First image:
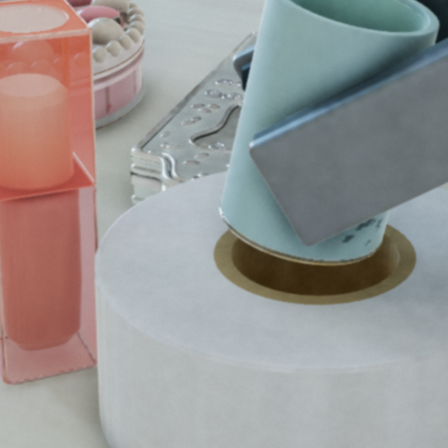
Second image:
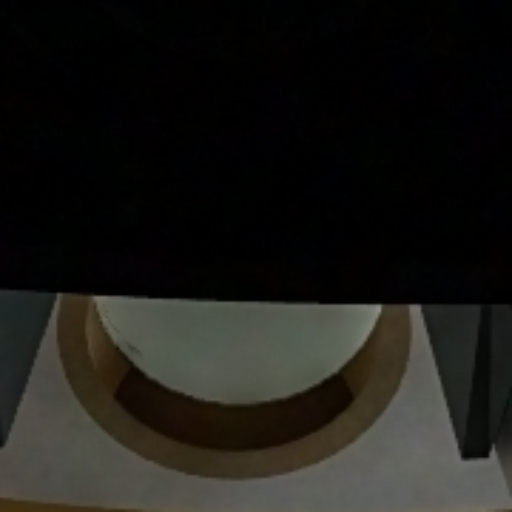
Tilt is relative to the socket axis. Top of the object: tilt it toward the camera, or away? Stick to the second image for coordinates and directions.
Away
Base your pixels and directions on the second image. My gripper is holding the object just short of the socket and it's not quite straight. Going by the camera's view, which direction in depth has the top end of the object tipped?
Toward the camera
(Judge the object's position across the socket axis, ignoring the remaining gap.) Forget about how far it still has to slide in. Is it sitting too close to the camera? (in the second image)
No
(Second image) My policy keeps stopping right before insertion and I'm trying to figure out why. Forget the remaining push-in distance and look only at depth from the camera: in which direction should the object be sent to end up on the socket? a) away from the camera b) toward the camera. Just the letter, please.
b
